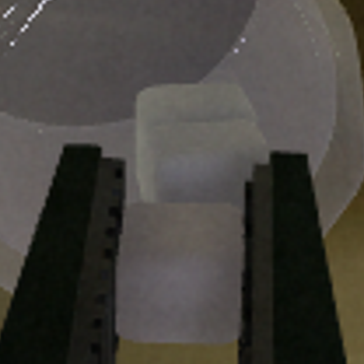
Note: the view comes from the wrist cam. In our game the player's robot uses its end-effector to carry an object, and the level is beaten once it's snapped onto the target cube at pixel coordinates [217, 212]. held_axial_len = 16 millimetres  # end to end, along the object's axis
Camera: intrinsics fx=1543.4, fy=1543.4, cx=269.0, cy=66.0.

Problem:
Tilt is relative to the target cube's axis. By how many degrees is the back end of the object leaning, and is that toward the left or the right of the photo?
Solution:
12°, toward the left.
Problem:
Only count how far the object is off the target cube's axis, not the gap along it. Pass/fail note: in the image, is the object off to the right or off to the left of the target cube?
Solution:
Off to the left
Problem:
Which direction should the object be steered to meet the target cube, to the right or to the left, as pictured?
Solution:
It should be steered to the right.
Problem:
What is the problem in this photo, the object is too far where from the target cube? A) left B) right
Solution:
A
